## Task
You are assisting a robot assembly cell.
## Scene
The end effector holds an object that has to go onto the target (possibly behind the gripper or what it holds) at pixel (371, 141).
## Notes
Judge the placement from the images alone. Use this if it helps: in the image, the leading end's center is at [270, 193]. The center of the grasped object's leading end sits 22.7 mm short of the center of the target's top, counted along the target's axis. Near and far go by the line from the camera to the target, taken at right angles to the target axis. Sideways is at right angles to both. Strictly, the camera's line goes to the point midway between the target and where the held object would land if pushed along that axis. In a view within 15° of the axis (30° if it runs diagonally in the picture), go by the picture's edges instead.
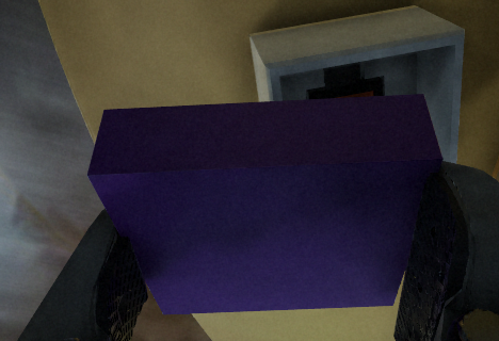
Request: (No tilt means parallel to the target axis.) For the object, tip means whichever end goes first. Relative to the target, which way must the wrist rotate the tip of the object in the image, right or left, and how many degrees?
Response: Left, 17 degrees

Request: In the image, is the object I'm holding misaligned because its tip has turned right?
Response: Yes

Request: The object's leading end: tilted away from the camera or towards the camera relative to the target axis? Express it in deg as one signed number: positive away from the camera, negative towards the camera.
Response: -17

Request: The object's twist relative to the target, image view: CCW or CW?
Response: CW

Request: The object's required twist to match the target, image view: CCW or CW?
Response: CCW

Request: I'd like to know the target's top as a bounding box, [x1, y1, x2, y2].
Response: [266, 30, 467, 235]

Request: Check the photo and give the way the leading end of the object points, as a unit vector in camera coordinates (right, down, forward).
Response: [-0.02, -0.79, 0.62]

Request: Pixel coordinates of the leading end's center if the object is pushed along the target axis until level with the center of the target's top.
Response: [258, 154]
